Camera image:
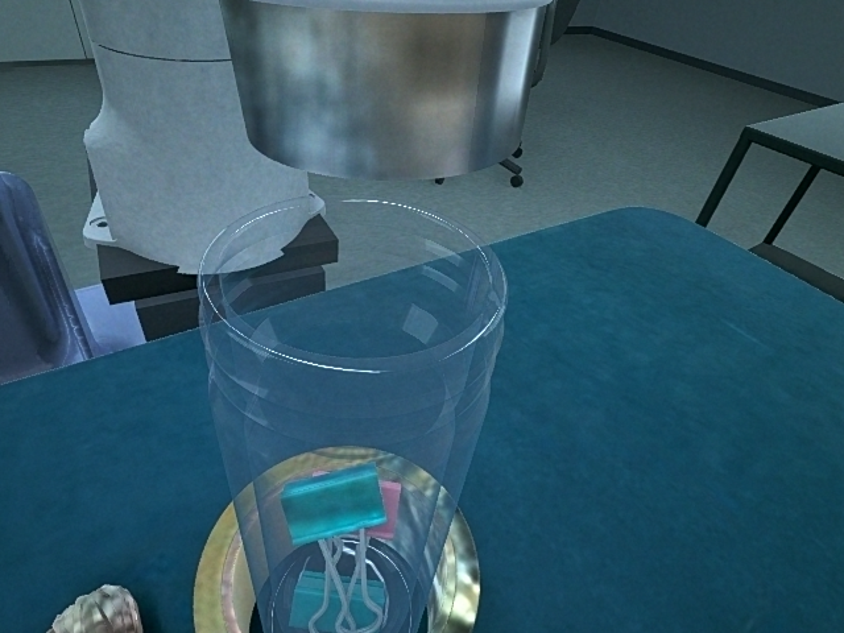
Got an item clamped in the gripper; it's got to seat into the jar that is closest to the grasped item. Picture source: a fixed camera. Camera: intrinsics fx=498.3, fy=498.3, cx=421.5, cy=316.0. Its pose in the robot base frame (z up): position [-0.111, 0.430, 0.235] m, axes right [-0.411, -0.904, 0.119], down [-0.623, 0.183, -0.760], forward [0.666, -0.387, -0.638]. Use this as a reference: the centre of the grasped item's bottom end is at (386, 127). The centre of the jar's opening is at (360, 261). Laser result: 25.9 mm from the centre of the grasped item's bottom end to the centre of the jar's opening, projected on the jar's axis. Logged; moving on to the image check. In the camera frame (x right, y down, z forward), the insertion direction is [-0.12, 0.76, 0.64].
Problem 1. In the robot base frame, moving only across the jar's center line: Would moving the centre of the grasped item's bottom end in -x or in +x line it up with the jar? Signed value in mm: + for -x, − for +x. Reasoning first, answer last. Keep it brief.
Move right ≈ -3.4 mm, along [-0.37, -0.93, 0.00]
Move away from the camera ≈ -4.5 mm, along [0.93, -0.37, 0.00]
x: -3.4 × -0.37 + -4.5 × 0.93 = -2.9 mm
Answer: 2.9
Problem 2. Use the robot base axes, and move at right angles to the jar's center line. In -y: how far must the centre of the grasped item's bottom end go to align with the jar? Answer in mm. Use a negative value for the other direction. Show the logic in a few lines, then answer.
Move right ≈ -3.4 mm, along [-0.37, -0.93, 0.00]
Move away from the camera ≈ -4.5 mm, along [0.93, -0.37, 0.00]
y: -3.4 × -0.93 + -4.5 × -0.37 = 4.8 mm
Answer: -4.8
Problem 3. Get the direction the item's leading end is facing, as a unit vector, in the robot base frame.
[-0.07, -0.06, -1.00]
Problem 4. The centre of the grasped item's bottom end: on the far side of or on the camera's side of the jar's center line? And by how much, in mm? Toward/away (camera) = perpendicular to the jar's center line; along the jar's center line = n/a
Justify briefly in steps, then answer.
Leading end at (386, 127), jar at (360, 261)
Gap along the axis ≈ 25.9 mm
Pushed straight in, it lands at (377, 250)
Its miss has a component of 12.0 px away from the camera
Scale that way ≈ 2.68 px/mm
Offset = 12.0 / 2.68 = 4.5 mm
Answer: far side, 4.5 mm
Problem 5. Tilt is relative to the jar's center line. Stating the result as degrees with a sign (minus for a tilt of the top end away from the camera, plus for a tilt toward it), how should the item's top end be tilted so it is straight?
+2°
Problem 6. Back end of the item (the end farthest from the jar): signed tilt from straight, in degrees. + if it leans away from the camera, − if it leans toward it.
2°
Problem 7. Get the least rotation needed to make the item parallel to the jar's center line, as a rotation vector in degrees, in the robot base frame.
[3, -4, 0]
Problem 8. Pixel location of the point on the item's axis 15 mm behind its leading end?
(385, 31)
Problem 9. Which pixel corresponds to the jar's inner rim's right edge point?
(491, 271)
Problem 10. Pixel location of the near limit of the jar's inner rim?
(352, 356)
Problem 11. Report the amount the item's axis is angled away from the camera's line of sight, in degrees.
73 degrees
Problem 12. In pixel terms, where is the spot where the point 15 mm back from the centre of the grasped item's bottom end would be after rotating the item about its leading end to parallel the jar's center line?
(393, 33)
